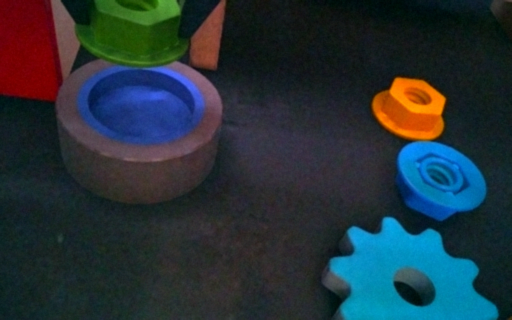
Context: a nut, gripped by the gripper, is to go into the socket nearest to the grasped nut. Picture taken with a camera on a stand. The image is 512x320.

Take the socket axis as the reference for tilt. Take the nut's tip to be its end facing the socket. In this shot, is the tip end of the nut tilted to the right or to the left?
It's tilted to the left.
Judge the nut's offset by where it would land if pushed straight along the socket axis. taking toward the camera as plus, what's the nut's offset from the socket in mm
-3.1 mm
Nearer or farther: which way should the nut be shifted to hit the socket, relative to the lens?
Nearer
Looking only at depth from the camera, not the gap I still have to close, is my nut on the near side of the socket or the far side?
It's on the far side.
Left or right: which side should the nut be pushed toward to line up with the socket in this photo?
right
